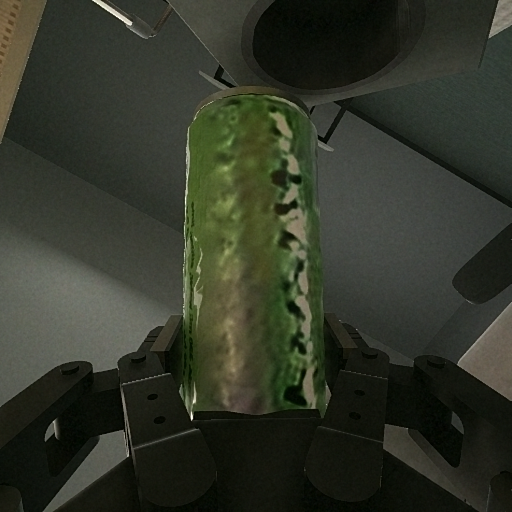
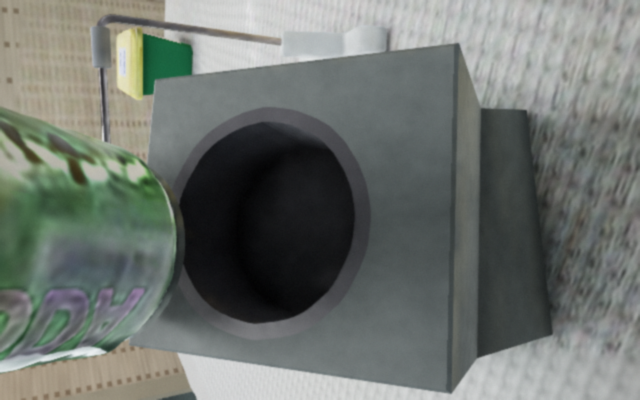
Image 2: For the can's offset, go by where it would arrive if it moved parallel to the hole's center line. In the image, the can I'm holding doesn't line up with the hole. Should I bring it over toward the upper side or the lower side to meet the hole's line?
upper
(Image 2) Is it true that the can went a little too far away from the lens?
Yes
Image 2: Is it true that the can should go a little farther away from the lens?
No
